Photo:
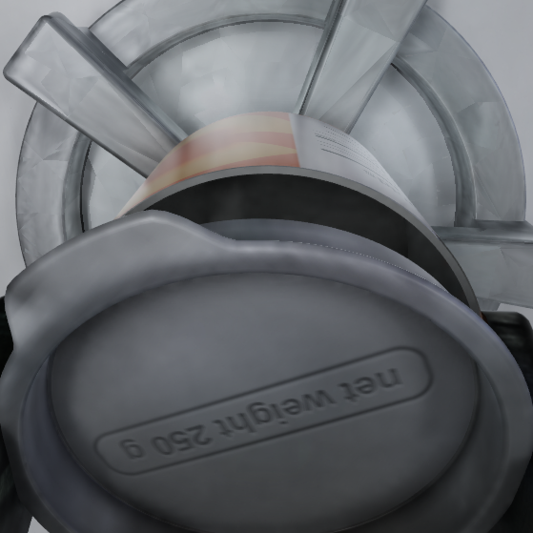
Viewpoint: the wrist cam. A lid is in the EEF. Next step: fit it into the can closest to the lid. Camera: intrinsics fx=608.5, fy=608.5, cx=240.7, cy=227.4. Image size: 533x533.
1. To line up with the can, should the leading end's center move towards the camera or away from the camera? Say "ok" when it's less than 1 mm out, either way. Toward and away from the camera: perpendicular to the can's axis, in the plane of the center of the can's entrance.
ok
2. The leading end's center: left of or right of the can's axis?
Left
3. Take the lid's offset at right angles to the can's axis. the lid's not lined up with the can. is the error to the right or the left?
to the left
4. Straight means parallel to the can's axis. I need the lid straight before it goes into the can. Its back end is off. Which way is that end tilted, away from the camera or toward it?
Away from the camera.
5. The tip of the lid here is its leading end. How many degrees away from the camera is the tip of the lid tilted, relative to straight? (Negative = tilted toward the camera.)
-12.8°
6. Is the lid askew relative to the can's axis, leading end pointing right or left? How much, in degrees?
Left, 0.4°
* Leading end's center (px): [260, 408]
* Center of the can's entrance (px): [267, 374]
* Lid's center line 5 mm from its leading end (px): [259, 437]
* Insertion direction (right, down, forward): [0.04, -0.31, 0.95]
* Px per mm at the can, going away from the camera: 5.8
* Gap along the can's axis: 0.0081 m
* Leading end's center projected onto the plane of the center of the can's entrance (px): [260, 375]
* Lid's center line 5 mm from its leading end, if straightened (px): [259, 430]
